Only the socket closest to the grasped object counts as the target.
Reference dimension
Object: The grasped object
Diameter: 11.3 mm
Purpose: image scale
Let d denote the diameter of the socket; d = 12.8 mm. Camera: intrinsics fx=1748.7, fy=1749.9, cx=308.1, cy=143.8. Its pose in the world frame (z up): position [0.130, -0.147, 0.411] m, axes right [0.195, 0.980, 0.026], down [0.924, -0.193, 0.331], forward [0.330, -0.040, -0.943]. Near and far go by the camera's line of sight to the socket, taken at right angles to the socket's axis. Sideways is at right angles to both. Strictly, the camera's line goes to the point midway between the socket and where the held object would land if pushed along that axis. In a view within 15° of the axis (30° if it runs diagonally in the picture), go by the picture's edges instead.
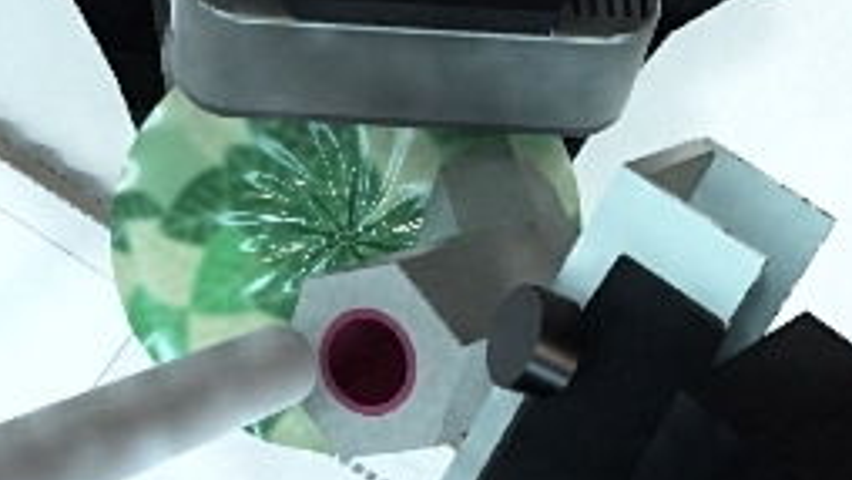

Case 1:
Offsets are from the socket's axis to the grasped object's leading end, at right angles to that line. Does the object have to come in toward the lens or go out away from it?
in
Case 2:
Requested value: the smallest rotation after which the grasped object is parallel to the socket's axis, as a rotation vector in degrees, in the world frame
[0, -1, -1]
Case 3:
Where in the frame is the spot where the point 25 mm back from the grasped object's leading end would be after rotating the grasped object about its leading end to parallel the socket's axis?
(180, 401)
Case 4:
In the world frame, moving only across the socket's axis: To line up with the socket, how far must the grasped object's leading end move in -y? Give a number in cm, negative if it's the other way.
-0.32
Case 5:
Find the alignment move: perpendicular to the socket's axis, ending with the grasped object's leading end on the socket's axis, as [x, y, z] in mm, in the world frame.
[2.5, 3.2, 2.7]
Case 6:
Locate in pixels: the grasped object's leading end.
(280, 364)
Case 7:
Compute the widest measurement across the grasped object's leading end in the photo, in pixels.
83
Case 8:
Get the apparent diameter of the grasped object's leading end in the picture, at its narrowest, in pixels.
70
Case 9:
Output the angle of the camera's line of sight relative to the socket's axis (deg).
29
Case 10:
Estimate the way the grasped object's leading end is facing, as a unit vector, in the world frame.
[0.29, 0.46, -0.84]
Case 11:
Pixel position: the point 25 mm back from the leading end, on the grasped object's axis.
(179, 405)
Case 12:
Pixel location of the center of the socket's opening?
(367, 362)
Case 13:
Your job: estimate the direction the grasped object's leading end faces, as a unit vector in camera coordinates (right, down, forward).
[0.49, -0.09, 0.87]
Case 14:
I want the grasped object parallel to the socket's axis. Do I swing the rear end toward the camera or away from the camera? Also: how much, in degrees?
1° toward
